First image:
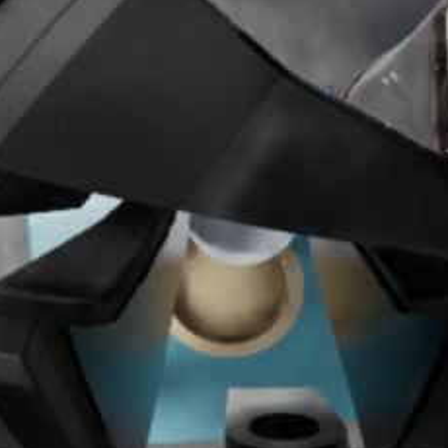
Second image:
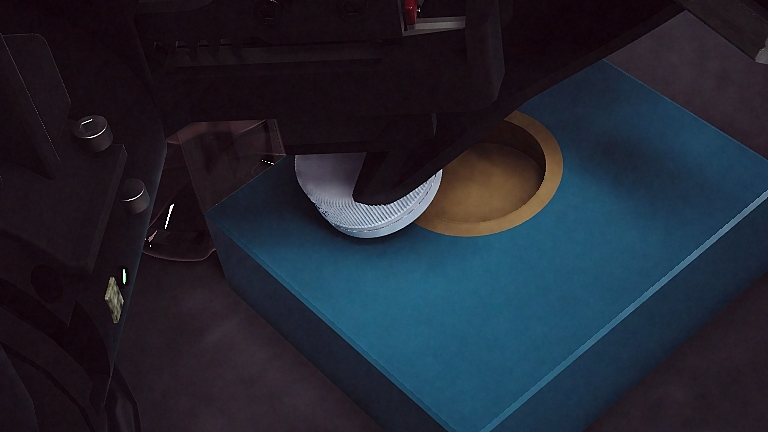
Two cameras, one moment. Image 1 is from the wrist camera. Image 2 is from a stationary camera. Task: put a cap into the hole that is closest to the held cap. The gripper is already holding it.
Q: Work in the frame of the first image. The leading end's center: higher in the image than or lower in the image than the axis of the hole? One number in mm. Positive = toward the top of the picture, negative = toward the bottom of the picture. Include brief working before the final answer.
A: Leading end at (241, 208), hole at (226, 286)
Gap along the axis ≈ 7.8 mm
Pushed straight in, it lands at (241, 208)
Its miss has a component of 79.2 px toward the top of the picture
Scale that way ≈ 3.59 px/mm
Offset = 79.2 / 3.59 = 22.1 mm
Answer: 22.1
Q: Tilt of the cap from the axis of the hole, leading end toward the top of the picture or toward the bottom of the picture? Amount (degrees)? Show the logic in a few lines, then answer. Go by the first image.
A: Leading end at (241, 208)
10 mm back along its center line: (241, 197)
If it were straight, that would be at (241, 208)
The difference has a component of 11.6 px toward the top of the picture
At about 4.13 px/mm, that's 11.6 / 4.13 = 2.8 mm
Its back end leans asin(2.8 / 10) = 16° that way, so its leading end points toward the bottom of the picture
Answer: Down, 16 degrees
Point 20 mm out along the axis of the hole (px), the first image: (223, 300)
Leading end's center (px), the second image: (380, 180)
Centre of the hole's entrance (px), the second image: (473, 168)
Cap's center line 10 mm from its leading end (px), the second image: (363, 157)
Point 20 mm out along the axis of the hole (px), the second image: (465, 107)
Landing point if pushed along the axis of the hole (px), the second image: (385, 203)
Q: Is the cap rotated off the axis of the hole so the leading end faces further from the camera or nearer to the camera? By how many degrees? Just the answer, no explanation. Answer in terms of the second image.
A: Further, 7 degrees
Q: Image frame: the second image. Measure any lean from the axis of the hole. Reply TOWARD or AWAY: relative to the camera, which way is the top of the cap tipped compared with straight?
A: TOWARD
